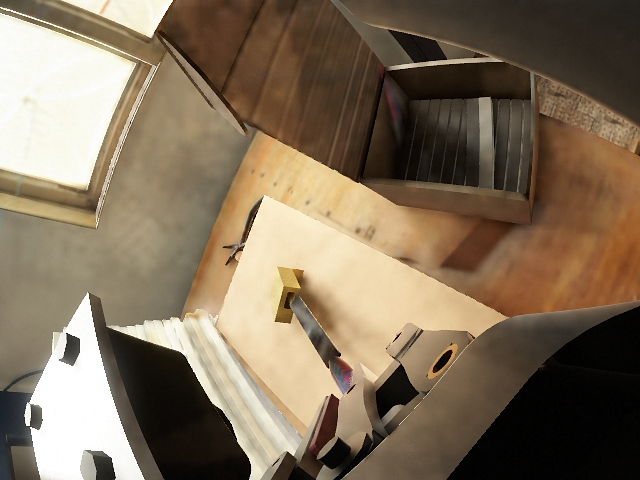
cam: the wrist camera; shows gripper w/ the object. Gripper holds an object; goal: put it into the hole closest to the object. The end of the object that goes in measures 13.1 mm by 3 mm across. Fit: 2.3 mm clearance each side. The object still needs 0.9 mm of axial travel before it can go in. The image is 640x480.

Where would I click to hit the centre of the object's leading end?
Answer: [294, 300]
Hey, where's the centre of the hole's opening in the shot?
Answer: [289, 300]
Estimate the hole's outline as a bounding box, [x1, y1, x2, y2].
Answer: [283, 292, 295, 309]
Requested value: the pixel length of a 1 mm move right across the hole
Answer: 1.1
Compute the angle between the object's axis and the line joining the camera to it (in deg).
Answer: 27.2
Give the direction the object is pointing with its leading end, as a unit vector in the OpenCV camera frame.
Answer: [-0.32, -0.21, 0.92]
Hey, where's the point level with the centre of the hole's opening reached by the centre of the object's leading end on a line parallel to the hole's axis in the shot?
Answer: [294, 300]
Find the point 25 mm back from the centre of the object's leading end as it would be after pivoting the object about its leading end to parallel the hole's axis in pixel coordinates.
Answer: [299, 314]
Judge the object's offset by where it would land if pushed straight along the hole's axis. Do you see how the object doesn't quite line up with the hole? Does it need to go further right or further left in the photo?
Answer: It needs to go further left.
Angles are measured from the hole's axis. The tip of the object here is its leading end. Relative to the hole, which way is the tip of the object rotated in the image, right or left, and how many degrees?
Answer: Left, 5.2 degrees
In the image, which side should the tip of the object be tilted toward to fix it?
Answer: Right
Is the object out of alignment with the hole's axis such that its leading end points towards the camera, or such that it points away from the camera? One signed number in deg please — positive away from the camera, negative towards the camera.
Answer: 4.8
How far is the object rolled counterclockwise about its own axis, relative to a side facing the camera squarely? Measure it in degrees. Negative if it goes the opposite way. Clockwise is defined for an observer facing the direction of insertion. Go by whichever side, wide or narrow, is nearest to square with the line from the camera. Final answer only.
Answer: 22.3
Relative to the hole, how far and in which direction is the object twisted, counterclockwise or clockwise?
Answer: It's twisted 25.2° clockwise.
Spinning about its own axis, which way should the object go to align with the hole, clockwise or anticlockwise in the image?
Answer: It should go anticlockwise.
